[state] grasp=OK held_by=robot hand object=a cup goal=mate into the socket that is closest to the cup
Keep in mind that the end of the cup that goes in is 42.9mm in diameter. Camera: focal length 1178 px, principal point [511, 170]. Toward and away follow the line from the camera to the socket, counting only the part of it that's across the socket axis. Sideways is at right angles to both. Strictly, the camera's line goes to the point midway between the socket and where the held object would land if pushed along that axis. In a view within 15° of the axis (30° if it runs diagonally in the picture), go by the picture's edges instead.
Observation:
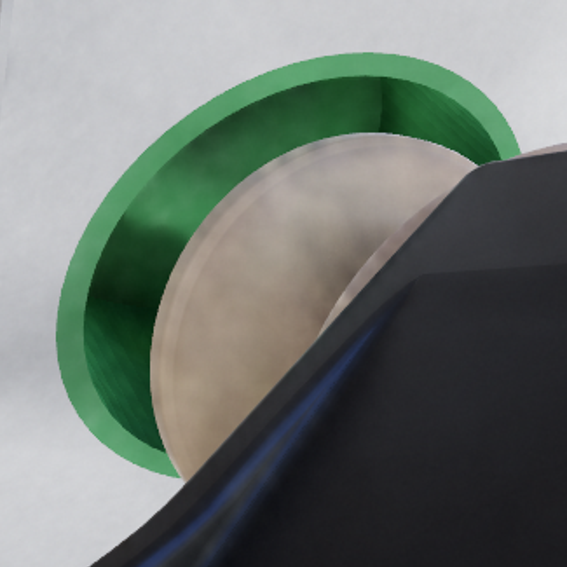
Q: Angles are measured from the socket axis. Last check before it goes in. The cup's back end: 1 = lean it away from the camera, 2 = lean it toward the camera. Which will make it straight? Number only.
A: 1
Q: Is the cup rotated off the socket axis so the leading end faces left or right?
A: Left
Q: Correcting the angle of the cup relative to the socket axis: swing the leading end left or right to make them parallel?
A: Right
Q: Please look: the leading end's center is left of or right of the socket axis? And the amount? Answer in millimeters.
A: 0 mm
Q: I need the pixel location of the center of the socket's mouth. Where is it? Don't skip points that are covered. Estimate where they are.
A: [317, 282]
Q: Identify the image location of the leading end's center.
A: [359, 340]
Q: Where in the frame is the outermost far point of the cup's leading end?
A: [474, 464]
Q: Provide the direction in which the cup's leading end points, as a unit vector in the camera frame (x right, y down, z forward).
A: [-0.56, -0.12, 0.82]
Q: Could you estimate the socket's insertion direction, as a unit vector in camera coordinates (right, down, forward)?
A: [-0.55, -0.48, 0.68]
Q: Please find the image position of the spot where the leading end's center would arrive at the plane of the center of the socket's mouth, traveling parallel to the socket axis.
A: [314, 284]
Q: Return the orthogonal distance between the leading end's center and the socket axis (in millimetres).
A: 0
